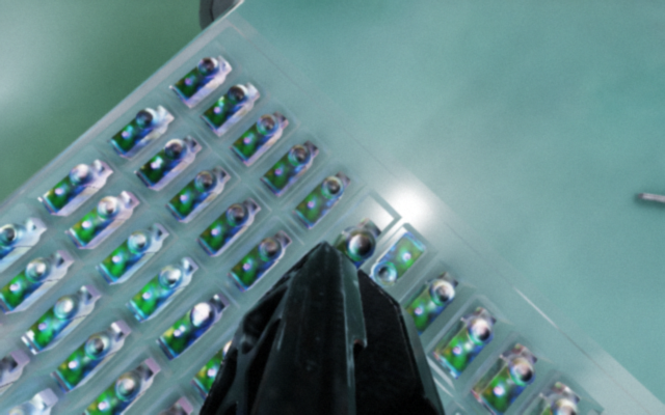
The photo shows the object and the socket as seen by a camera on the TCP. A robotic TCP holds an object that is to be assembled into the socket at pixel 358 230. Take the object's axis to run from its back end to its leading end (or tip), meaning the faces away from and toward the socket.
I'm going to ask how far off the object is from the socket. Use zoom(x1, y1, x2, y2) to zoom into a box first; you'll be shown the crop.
zoom(200, 140, 440, 380)
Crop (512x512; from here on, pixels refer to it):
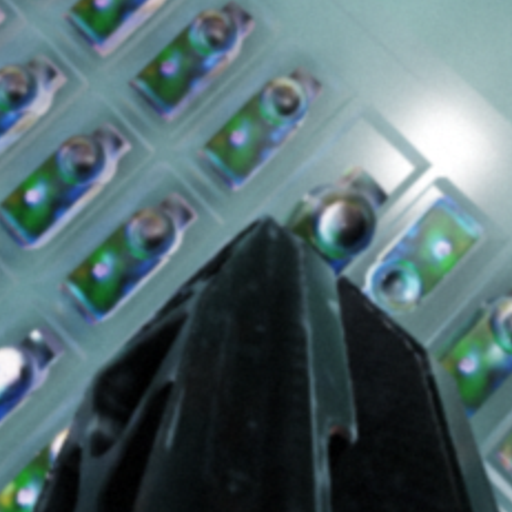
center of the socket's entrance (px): (338, 193)
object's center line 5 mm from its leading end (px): (312, 248)
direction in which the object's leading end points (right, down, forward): [-0.26, -0.08, 0.96]
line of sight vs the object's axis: 23 degrees
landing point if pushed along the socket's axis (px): (301, 239)

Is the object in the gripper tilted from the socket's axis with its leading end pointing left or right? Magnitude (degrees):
16 degrees left

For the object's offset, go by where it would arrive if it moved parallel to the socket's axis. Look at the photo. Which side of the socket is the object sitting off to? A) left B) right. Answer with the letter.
A

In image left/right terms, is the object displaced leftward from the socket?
Yes

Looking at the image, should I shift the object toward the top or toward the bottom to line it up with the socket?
Shift it toward the top of the image.

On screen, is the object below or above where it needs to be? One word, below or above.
below

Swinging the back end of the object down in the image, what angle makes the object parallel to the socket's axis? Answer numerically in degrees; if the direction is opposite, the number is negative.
-14

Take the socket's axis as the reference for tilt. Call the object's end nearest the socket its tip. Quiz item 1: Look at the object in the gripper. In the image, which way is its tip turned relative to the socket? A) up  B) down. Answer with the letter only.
A
